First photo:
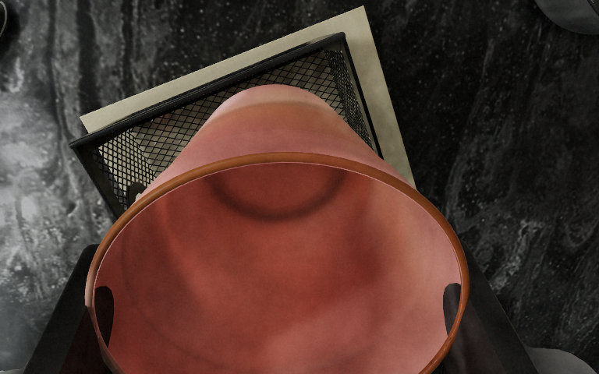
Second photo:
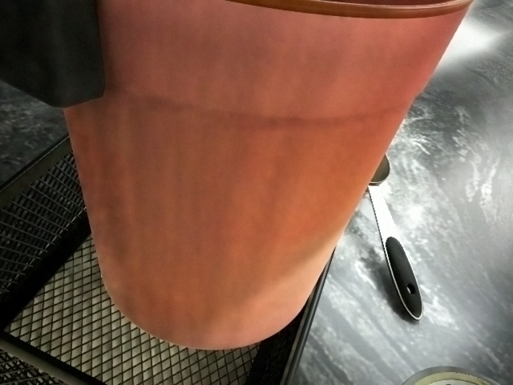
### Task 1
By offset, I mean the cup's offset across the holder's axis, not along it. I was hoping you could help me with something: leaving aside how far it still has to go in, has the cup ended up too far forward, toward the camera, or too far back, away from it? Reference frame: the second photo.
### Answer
forward
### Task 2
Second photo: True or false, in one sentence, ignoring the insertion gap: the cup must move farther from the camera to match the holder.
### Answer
True, it must move farther from the camera.
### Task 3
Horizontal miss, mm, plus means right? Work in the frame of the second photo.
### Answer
12 mm
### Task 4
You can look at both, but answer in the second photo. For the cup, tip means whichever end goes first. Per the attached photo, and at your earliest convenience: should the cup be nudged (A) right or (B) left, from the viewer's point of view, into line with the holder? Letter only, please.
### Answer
B
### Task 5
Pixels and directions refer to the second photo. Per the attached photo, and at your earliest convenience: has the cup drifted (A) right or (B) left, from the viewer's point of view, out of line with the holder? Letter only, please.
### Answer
A
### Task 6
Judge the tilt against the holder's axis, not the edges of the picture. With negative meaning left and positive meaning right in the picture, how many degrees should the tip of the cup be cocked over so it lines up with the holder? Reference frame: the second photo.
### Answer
-7°
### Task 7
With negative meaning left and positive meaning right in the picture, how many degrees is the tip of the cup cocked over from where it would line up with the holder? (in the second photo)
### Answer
7°
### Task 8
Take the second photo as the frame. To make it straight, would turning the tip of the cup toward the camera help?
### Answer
No
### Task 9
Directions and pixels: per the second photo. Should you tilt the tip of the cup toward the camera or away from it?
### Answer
away
